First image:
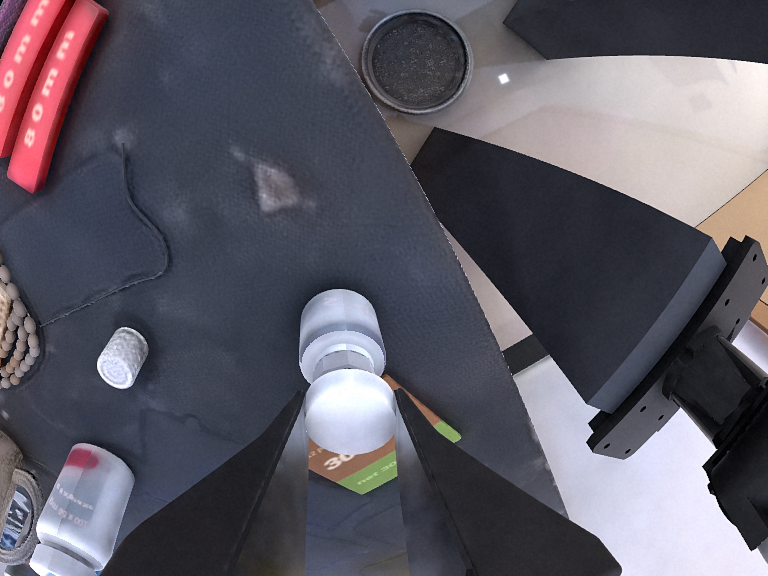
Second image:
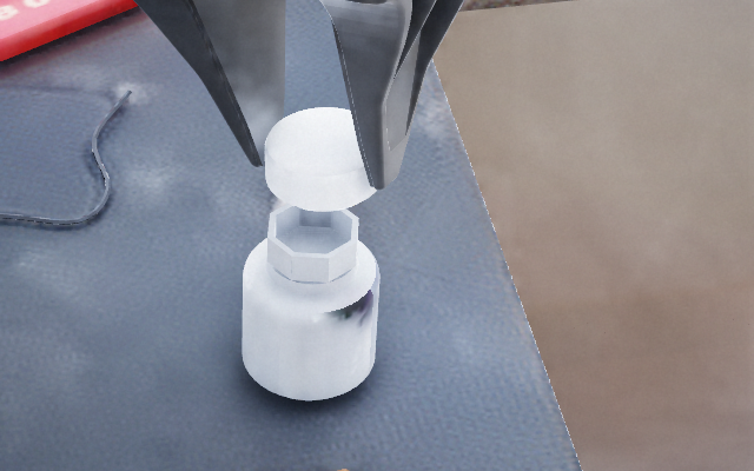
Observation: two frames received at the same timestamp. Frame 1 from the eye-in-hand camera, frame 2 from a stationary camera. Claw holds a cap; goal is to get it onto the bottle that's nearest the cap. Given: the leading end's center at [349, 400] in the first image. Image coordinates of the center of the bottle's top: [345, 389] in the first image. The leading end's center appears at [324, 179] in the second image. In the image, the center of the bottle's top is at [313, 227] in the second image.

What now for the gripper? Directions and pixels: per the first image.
Tilt the cap's rear end 3 deg right and 2 deg away from the camera, pivoting on its leading end. Shift the cap 1.0 mm left and 5.1 mm away from the camera. Then guide it straight on.
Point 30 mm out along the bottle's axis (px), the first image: [352, 461]
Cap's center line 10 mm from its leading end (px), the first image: [350, 423]
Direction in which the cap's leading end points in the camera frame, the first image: [-0.08, -0.44, 0.90]
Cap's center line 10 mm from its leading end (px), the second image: [323, 143]
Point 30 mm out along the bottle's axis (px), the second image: [315, 125]
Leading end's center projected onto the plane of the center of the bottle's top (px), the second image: [324, 214]
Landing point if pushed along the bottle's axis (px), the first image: [347, 377]
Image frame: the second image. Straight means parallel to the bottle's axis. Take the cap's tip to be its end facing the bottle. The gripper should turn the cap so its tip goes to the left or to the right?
So the tip goes to the left.
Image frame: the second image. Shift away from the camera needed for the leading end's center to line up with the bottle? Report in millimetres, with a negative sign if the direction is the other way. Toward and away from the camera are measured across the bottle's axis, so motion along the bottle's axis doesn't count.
-4.6
